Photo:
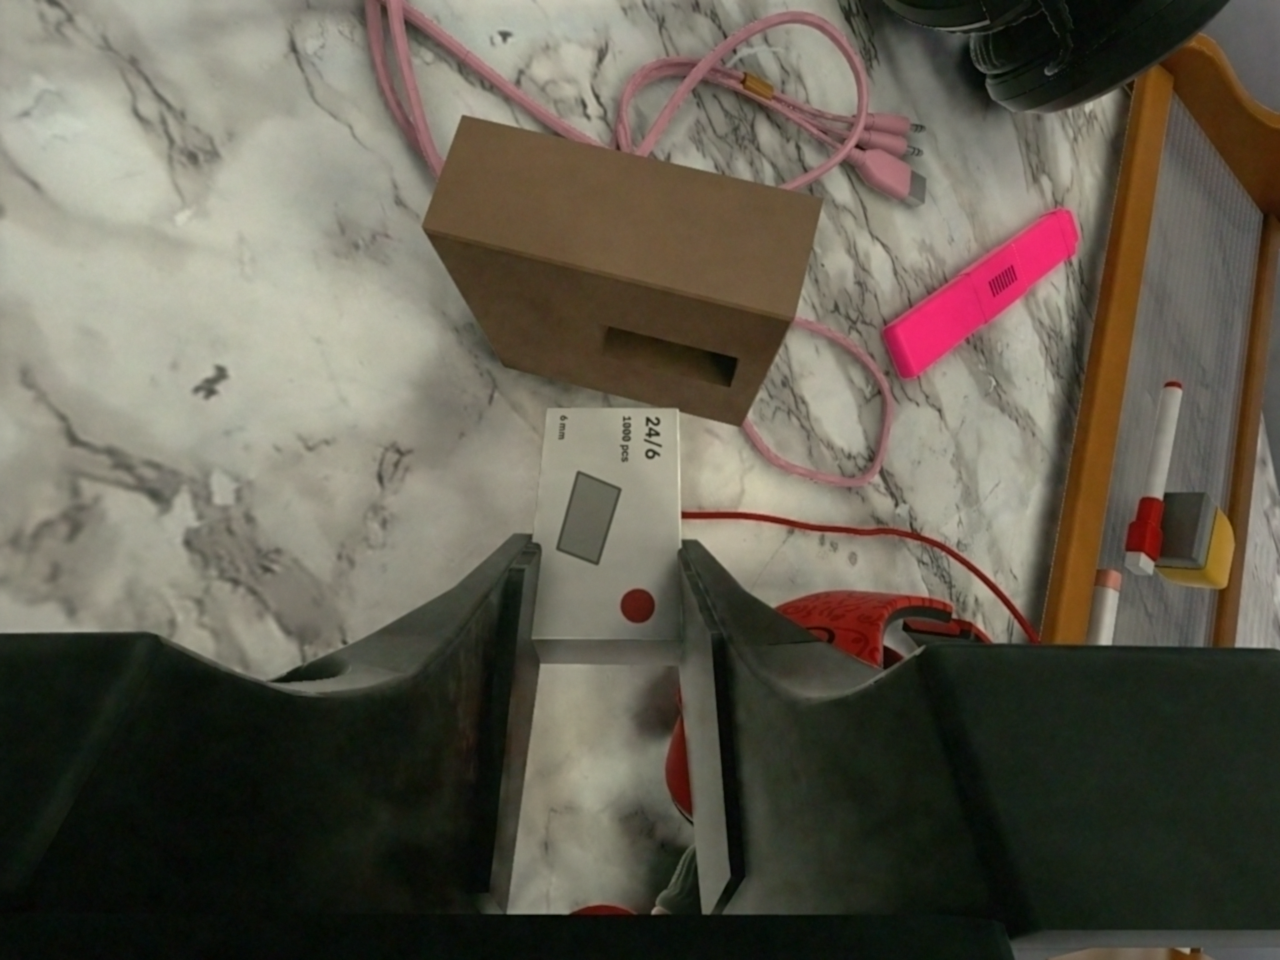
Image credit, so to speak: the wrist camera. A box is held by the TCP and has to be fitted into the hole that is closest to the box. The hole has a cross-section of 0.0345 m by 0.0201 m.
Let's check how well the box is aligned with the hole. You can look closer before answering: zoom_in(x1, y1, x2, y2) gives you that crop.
zoom_in(420, 220, 880, 680)
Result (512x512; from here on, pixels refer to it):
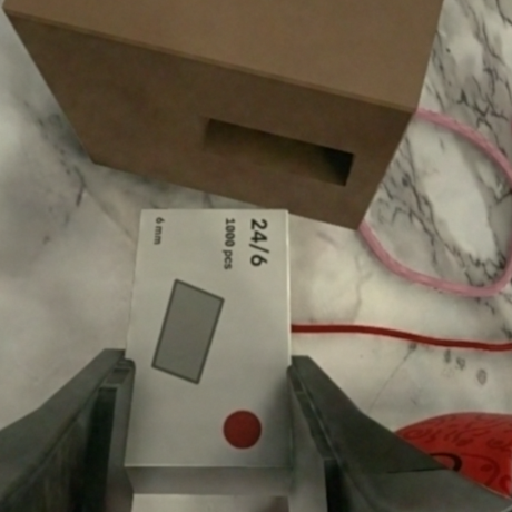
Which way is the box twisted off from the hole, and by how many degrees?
Counterclockwise, 2°
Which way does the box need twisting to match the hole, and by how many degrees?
Clockwise, 2°
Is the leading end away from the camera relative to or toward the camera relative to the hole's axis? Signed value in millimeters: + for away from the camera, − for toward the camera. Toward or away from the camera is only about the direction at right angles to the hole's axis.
2.0
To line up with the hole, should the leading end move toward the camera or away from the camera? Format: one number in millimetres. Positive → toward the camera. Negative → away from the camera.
2.0
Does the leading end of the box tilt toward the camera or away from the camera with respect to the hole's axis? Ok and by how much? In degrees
23 deg away
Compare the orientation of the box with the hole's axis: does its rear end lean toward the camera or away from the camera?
toward
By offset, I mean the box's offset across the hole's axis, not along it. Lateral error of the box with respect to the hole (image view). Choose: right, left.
Left
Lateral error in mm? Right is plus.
-7.2 mm
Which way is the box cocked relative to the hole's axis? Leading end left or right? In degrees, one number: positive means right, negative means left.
-11
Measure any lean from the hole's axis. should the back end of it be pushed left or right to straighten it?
left
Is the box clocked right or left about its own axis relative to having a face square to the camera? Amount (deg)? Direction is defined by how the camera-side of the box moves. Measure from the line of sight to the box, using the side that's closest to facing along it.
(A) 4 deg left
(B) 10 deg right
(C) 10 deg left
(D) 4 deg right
A
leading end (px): (215, 231)
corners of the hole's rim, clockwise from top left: (192, 113), (356, 154), (345, 186), (199, 150)
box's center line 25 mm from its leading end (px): (211, 333)
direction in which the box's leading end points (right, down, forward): [0.01, -0.85, 0.53]
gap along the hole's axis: 19.9 mm
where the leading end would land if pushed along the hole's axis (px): (240, 146)
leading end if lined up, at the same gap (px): (249, 238)
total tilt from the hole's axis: 25 deg
